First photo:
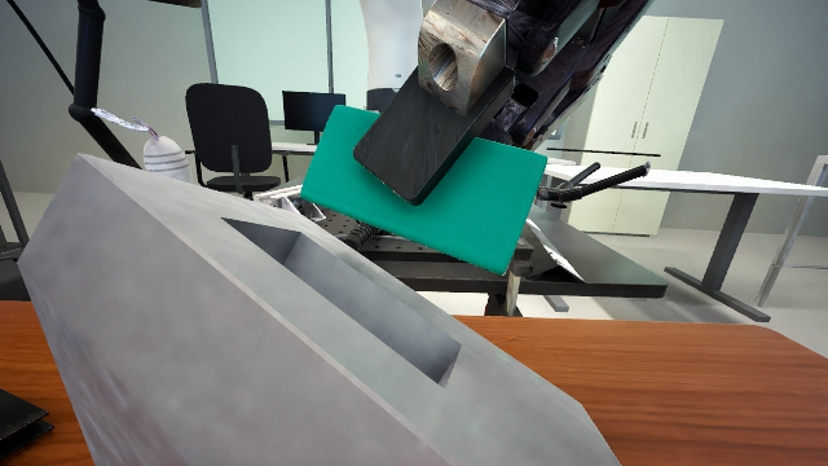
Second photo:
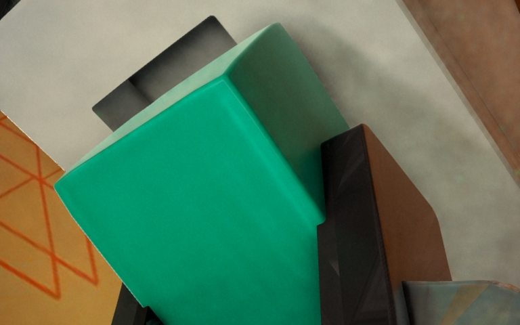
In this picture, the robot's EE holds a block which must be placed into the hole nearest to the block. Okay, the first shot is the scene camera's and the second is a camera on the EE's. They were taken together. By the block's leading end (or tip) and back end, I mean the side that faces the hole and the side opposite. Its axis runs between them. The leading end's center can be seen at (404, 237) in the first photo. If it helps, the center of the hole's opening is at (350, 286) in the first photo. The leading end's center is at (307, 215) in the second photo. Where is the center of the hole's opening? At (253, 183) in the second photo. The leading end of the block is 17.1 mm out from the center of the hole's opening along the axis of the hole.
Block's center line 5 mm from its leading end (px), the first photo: (410, 221)
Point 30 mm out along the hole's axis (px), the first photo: (410, 185)
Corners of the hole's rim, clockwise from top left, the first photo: (216, 215), (300, 231), (462, 344), (444, 389)
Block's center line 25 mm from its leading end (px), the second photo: (274, 309)
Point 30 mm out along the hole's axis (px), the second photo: (227, 293)
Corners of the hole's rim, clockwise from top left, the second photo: (88, 108), (212, 13), (407, 253), (284, 308)
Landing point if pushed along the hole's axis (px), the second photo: (312, 160)
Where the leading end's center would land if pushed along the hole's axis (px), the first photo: (375, 287)
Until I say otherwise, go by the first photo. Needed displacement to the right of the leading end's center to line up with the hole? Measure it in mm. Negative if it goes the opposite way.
-6.0
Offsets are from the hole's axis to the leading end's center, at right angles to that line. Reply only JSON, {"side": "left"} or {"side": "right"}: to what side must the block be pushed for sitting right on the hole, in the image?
{"side": "left"}
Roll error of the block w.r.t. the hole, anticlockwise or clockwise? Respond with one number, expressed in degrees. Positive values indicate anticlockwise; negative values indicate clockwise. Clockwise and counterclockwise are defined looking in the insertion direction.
-2
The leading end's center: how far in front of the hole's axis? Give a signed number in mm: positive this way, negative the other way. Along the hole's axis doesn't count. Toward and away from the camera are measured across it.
-11.8
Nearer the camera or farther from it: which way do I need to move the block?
Nearer the camera.
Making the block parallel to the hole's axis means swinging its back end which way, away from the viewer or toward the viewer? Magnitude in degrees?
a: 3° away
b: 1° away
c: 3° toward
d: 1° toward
c
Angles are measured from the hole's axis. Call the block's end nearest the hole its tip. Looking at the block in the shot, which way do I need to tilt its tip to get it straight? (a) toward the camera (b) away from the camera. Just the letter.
b
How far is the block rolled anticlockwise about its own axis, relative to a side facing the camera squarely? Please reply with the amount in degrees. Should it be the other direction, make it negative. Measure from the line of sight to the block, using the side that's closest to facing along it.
-19
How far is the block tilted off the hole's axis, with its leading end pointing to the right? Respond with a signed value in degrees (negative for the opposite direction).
10
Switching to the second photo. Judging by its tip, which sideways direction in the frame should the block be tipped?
Left
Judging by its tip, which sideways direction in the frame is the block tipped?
Right
